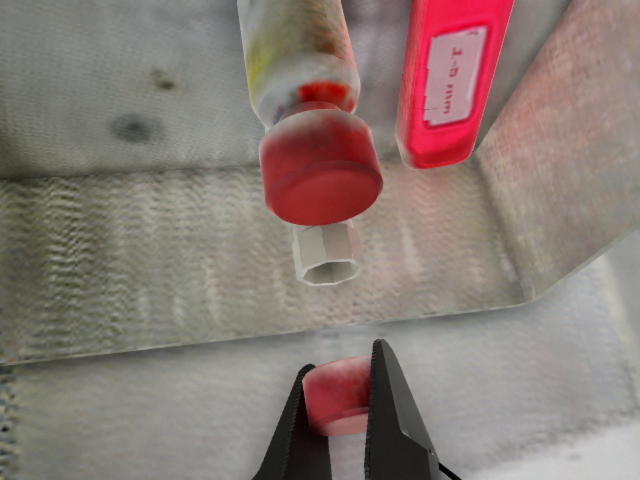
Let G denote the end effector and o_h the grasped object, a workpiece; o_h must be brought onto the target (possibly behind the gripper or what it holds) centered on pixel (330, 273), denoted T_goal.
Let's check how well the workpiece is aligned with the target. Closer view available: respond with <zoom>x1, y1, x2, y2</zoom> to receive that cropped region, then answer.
<zoom>190, 210, 460, 480</zoom>
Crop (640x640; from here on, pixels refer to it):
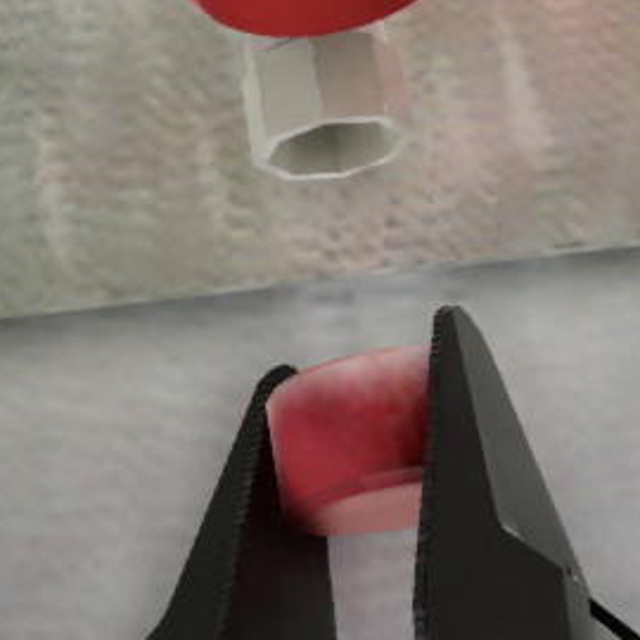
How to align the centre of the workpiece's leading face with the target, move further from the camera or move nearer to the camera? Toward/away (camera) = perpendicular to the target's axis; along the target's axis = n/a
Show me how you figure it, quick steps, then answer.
Leading end at (373, 383), target at (333, 149)
Gap along the axis ≈ 24.2 mm
Pushed straight on, it lands at (335, 171)
Its miss has a component of 21.7 px further from the camera
Scale that way ≈ 3.27 px/mm
Offset = 21.7 / 3.27 = 6.6 mm
Final answer: nearer
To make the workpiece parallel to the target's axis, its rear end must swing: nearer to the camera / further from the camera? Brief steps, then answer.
Leading end at (373, 383)
10 mm back along its center line: (391, 478)
If it were straight, that would be at (390, 480)
The difference has a component of 1.2 px nearer to the camera
At about 1.34 px/mm, that's 1.2 / 1.34 = 0.9 mm
Its rear end leans asin(0.9 / 10) = 5° that way, so its leading end points further from the camera
Final answer: further
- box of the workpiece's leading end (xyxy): [266, 343, 479, 418]
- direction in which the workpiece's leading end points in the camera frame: [-0.16, -0.85, 0.51]
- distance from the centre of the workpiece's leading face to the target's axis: 6.6 mm
